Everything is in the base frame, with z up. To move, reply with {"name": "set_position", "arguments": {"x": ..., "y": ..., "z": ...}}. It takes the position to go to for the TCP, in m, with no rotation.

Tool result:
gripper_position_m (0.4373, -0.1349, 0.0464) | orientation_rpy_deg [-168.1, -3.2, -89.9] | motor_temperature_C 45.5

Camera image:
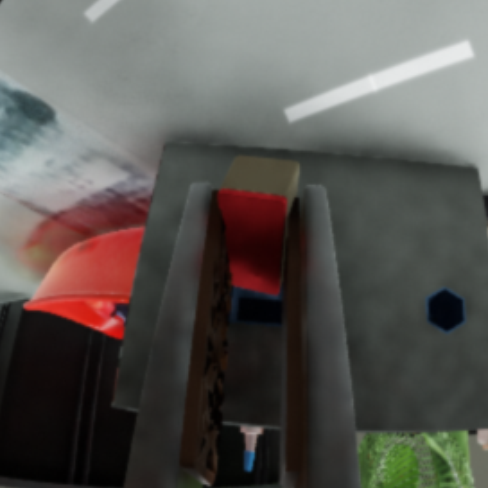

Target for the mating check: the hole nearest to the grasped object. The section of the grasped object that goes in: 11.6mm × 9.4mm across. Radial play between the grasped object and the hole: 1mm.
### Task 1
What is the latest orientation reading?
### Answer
[-168.1, -3.2, -89.9]
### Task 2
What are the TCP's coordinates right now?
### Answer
(0.4373, -0.1349, 0.0464)
